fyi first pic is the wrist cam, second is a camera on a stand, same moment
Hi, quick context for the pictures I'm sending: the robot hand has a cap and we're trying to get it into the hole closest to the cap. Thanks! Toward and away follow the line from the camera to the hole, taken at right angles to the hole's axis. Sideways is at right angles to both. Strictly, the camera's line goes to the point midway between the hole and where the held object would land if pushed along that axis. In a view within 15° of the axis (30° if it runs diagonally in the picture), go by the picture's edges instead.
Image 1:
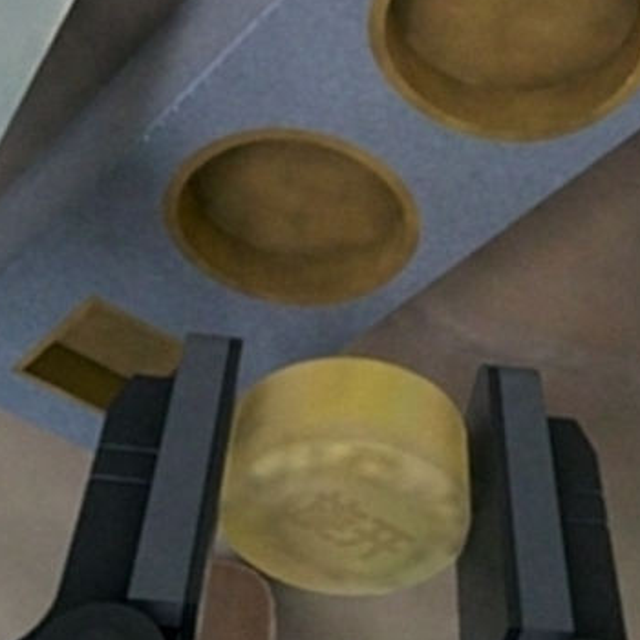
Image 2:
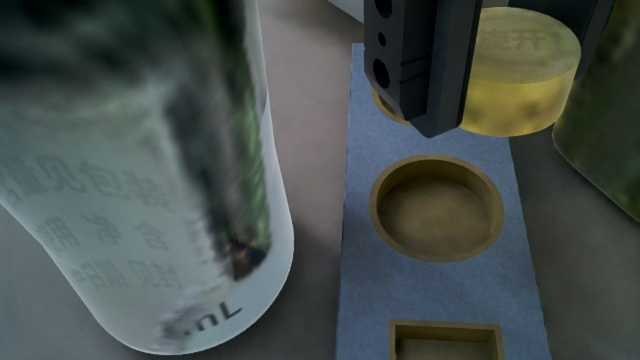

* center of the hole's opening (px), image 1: [291, 223]
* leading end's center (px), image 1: [347, 432]
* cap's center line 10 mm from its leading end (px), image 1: [342, 499]
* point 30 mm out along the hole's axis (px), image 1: [263, 389]
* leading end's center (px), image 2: [494, 95]
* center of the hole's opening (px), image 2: [435, 204]
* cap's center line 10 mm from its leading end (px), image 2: [503, 59]
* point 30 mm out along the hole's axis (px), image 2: [452, 130]
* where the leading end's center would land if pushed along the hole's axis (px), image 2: [467, 187]
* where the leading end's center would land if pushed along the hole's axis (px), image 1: [368, 231]
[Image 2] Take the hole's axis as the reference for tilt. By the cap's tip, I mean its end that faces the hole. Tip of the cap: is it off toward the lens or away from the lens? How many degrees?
Toward the lens, 3°
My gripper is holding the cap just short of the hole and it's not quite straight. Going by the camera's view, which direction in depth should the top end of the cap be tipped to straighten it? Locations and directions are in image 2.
Toward the camera
